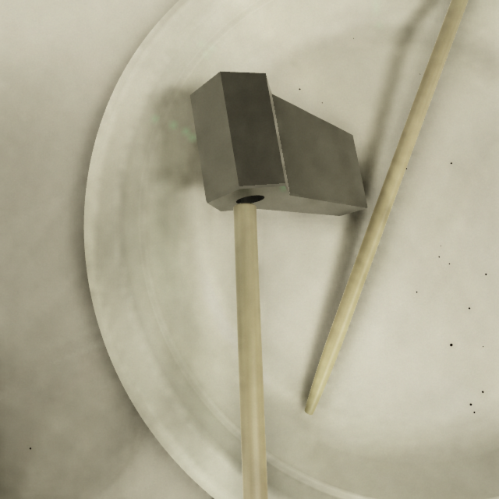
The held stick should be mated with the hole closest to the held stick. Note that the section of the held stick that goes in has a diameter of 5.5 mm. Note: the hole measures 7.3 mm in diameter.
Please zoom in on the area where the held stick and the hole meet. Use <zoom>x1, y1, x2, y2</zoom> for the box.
<zoom>180, 170, 350, 340</zoom>
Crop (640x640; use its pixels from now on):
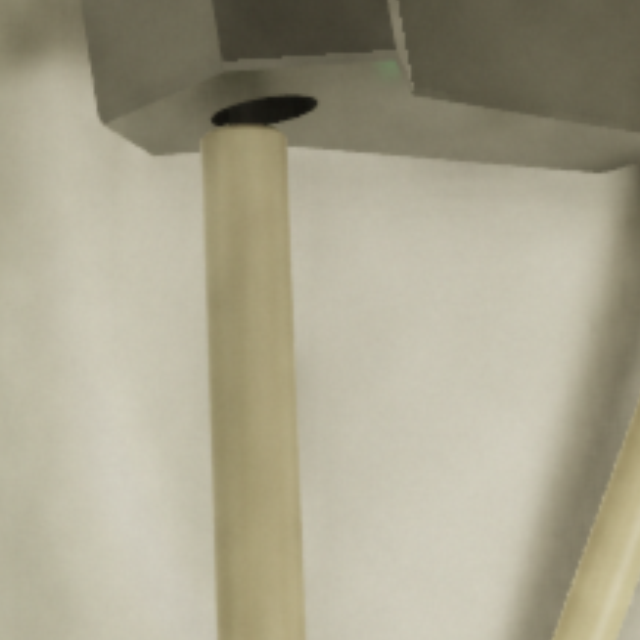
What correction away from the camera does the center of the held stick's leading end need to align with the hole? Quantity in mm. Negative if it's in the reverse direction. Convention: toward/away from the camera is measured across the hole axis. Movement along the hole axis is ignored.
5.0
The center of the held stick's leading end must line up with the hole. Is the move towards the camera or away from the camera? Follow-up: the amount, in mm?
Away, 5.0 mm
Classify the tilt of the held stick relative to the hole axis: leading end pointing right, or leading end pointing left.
Right
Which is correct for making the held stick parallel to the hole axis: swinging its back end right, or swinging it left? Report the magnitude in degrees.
Right, 7°
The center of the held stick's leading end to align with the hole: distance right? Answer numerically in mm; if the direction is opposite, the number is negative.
1.6
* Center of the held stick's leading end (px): (243, 132)
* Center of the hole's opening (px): (264, 112)
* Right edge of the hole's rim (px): (318, 102)
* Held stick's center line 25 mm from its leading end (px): (256, 529)
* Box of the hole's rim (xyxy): [210, 95, 318, 127]
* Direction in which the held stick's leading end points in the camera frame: [-0.04, -0.99, 0.11]
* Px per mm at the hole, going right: 14.8
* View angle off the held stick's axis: 76°
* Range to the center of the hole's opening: 9.1 cm
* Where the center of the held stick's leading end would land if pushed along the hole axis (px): (237, 96)
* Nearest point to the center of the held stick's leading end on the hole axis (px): (270, 145)
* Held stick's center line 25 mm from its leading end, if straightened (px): (308, 524)
